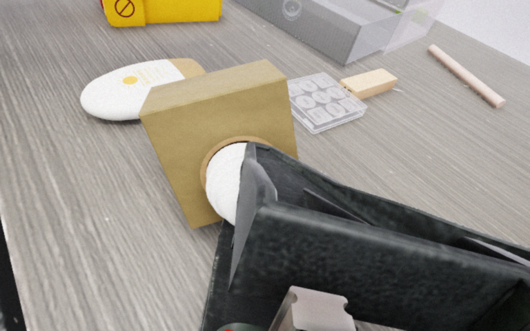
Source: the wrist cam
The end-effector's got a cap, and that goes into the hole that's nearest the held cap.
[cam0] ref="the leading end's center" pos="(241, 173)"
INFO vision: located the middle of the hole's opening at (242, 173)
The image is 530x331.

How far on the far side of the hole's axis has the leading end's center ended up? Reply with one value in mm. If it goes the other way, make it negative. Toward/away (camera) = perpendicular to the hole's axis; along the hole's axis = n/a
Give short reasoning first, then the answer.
Leading end at (241, 173), hole at (242, 173)
Gap along the axis ≈ 3.6 mm
Pushed straight in, it lands at (240, 169)
Its miss has a component of 4.4 px nearer to the camera
Scale that way ≈ 1.68 px/mm
Offset = 4.4 / 1.68 = 2.6 mm
Final answer: -2.6
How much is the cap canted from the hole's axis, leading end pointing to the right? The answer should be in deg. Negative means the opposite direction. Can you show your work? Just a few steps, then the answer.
Leading end at (241, 173)
10 mm back along its center line: (244, 184)
If it were straight, that would be at (243, 184)
The difference has a component of 0.5 px to the right
At about 2.18 px/mm, that's 0.5 / 2.18 = 0.2 mm
Its rear end leans asin(0.2 / 10) = 1° that way, so its leading end points to the left
Final answer: -1
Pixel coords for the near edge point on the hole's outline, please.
(234, 141)
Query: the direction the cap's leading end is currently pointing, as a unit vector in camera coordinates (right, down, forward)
[-0.22, -0.49, 0.84]
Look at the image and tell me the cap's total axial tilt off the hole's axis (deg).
1
